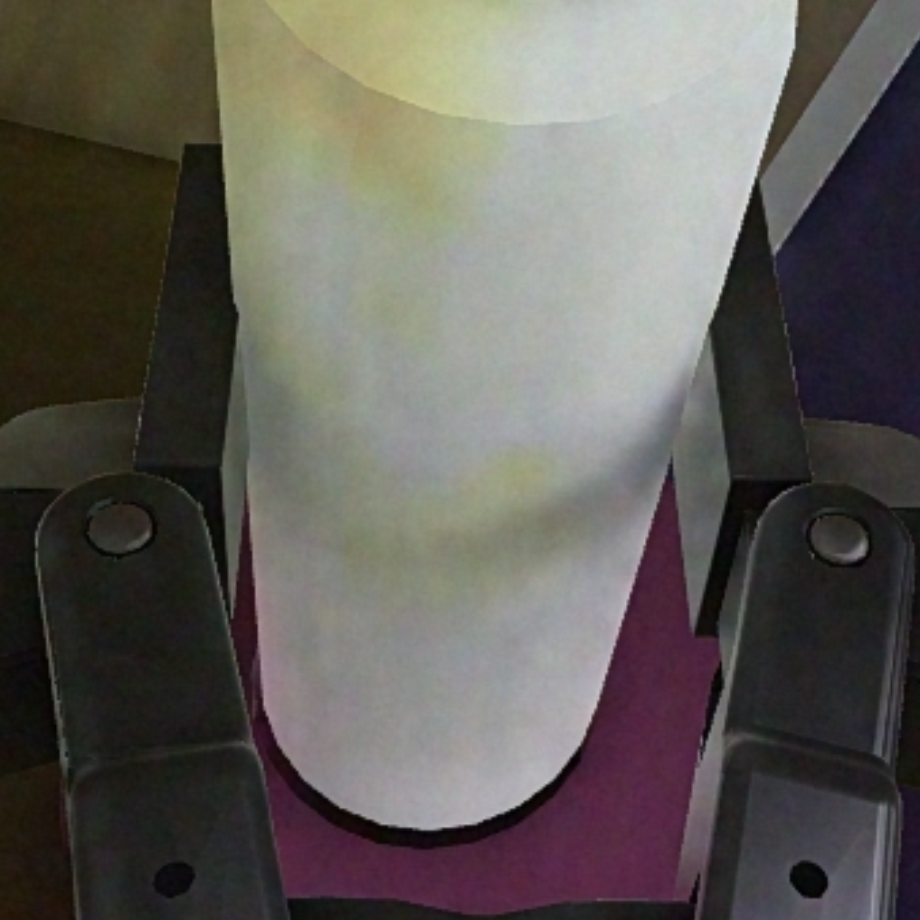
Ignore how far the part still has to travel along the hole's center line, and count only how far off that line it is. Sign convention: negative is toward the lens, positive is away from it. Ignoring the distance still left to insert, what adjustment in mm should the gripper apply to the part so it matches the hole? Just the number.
-0.8
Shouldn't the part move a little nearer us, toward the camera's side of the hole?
Yes
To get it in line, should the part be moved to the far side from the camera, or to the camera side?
To the camera side, 0.8 mm.
